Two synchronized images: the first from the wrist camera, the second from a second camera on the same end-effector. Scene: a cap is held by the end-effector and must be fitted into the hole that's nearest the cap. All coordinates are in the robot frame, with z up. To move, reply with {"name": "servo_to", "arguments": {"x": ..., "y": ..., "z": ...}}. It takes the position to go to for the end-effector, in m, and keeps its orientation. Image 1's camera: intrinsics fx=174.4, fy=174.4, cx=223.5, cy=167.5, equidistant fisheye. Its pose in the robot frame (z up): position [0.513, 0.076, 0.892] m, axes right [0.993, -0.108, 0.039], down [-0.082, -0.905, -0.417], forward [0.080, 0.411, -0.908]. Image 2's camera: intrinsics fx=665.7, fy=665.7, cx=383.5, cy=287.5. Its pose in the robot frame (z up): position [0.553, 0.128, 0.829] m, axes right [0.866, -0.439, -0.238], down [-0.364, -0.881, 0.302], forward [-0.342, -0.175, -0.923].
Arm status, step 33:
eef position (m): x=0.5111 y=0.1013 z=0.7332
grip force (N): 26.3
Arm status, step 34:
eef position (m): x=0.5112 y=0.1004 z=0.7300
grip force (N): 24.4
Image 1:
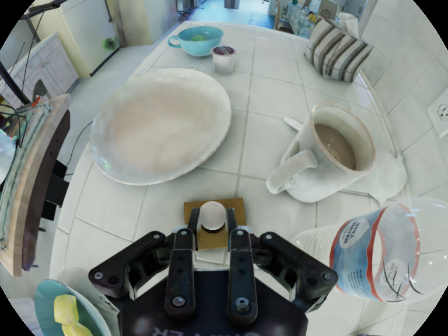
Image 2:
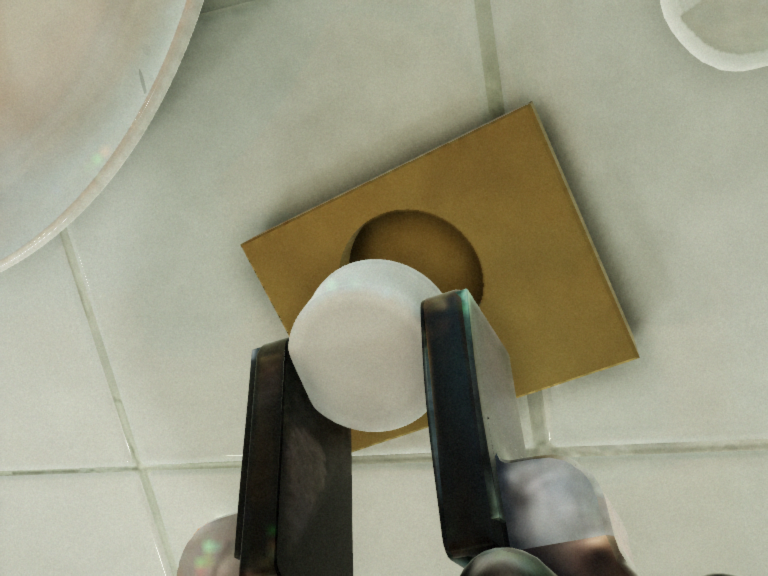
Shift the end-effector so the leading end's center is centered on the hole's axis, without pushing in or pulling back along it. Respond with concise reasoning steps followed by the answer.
Now at x=0.5112 y=0.1004 z=0.7300
Move by x=-0.0004 y=0.0006 z=0.0000
x: 0.5112 - 0.0004 = 0.5108
y: 0.1004 + 0.0006 = 0.1010
z: 0.7300 + 0.0000 = 0.7300
Final answer: {"name": "servo_to", "arguments": {"x": 0.5108, "y": 0.1010, "z": 0.7300}}
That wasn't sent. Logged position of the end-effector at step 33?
x=0.5111 y=0.1013 z=0.7332
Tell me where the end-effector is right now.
x=0.5112 y=0.1004 z=0.7300
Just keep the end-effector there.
{"name": "servo_to", "arguments": {"x": 0.5112, "y": 0.1004, "z": 0.7300}}
